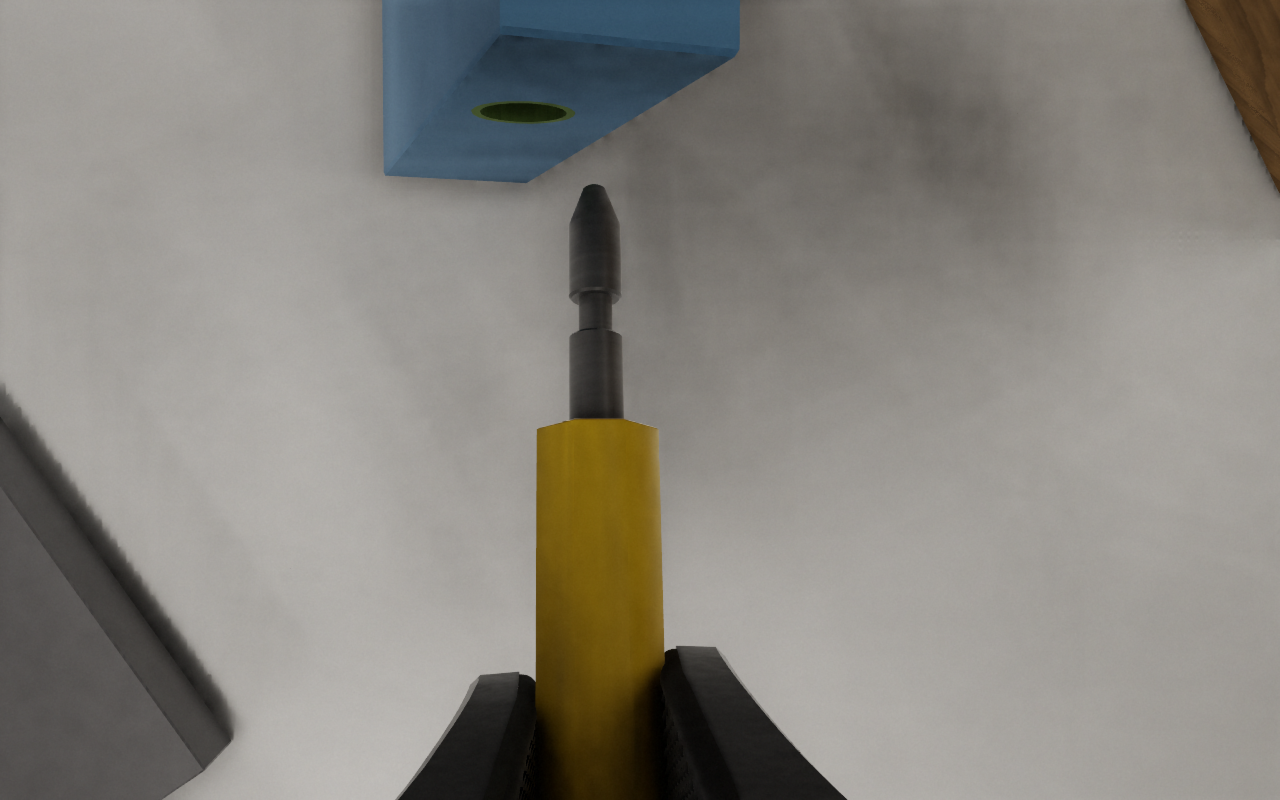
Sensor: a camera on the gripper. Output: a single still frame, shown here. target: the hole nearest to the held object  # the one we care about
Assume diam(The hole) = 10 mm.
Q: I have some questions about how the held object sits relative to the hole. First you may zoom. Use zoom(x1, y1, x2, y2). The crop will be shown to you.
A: zoom(430, 40, 830, 440)
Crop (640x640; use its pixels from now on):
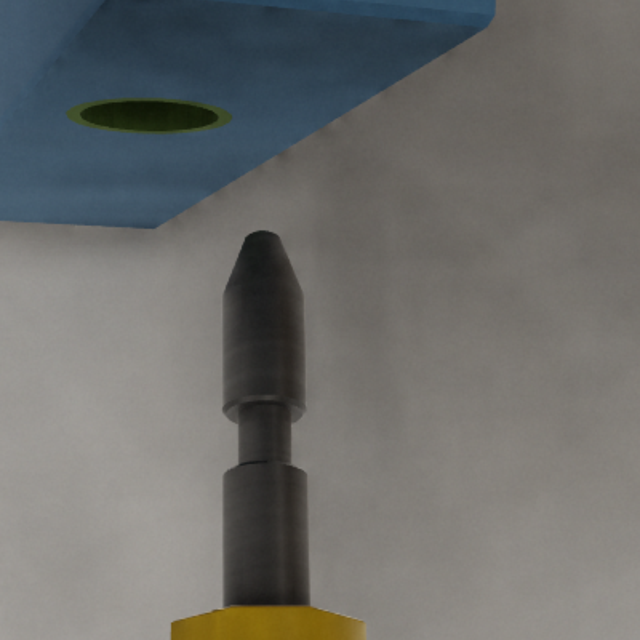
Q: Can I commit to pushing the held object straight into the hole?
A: Not yet. Tilt the held object's rear end 18.0° further from the camera, pivoting on its leading end. Move the held object 8.2 mm to the left. Then push it straight in.
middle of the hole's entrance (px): [149, 116]
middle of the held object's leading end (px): [262, 236]
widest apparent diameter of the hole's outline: 138 px
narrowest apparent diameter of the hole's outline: 30 px
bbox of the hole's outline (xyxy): [80, 101, 218, 131]
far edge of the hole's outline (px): [151, 131]
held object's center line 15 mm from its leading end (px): [264, 430]
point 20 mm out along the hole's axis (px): [150, 393]
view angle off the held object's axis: 63.4°
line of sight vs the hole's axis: 77.8°
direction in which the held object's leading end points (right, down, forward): [-0.02, -0.96, 0.27]
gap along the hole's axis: 8.7 mm
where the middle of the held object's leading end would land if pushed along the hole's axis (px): [262, 115]
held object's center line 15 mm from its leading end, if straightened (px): [263, 443]
